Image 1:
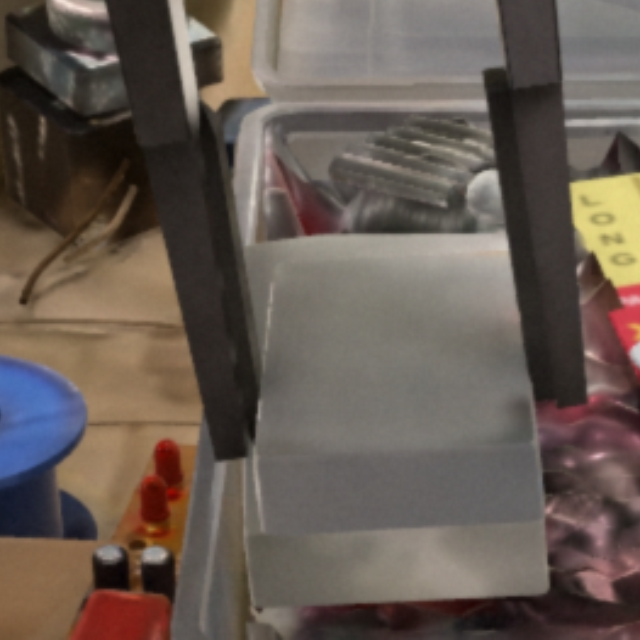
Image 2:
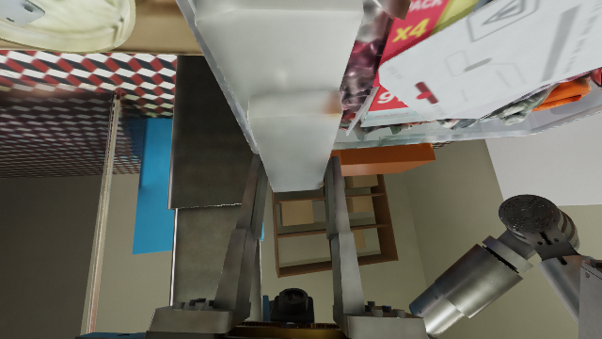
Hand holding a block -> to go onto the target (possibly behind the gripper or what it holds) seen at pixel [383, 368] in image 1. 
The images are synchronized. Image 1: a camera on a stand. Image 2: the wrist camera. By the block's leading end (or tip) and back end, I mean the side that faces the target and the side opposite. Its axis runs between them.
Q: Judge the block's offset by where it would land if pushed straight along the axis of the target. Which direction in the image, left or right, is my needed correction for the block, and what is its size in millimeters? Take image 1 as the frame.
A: Left, 2.3 mm
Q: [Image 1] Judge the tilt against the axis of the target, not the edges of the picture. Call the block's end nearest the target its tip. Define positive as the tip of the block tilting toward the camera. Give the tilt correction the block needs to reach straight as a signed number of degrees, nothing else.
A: -12
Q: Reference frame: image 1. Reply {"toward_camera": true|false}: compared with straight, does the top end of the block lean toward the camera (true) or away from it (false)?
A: {"toward_camera": false}
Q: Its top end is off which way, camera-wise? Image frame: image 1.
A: Away from the camera.
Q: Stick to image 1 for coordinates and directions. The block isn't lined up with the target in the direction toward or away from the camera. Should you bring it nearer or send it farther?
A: Farther
